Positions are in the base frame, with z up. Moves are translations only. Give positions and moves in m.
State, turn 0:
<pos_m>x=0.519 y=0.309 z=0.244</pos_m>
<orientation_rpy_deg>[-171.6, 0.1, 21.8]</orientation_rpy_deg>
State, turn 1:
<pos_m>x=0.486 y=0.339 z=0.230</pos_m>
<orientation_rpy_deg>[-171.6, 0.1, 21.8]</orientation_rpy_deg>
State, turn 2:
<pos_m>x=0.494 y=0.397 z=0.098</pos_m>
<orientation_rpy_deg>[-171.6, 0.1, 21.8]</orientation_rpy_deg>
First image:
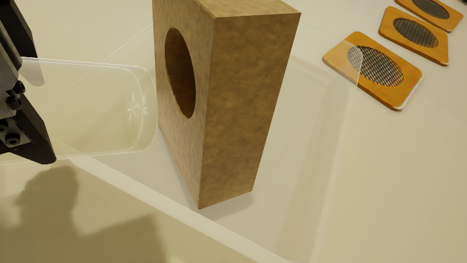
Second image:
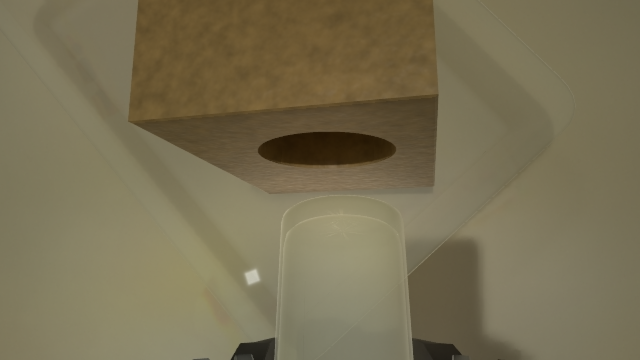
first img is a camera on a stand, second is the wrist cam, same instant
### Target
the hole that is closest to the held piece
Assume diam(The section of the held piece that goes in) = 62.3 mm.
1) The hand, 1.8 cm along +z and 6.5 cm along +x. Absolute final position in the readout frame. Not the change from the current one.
x=0.559 y=0.397 z=0.116
